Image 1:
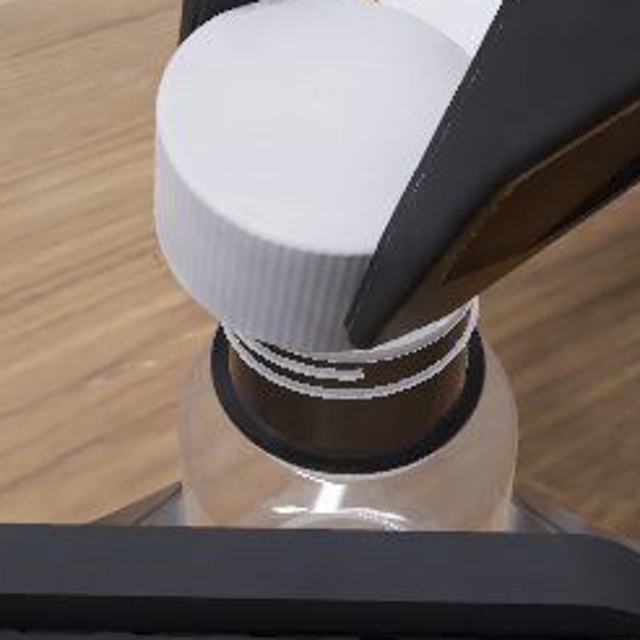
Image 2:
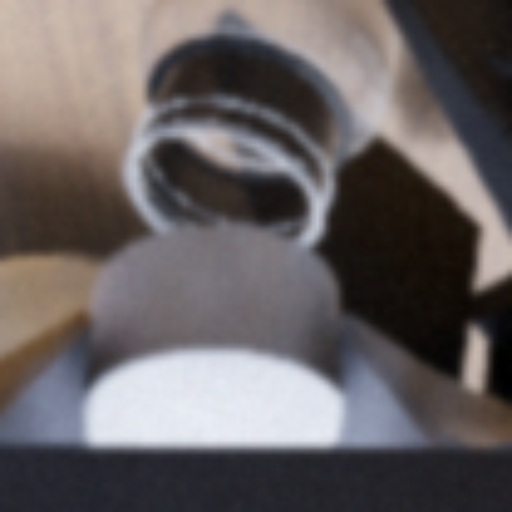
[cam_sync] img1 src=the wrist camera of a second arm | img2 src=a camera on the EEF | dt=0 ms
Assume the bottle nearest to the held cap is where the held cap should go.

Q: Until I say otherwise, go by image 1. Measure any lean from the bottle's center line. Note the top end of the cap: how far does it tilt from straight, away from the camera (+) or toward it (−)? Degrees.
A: -13°
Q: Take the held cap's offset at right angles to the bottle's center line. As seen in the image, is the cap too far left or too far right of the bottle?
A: Too far left
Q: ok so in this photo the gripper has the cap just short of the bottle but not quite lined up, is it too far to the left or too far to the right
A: too far to the left
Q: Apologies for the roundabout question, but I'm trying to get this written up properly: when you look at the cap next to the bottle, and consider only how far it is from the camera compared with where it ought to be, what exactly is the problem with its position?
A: It's too close to the camera
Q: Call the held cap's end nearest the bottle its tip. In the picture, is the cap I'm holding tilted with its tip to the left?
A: Yes
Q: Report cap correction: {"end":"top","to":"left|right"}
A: {"end":"top","to":"left"}
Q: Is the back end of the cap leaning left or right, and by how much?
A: Right, 7°
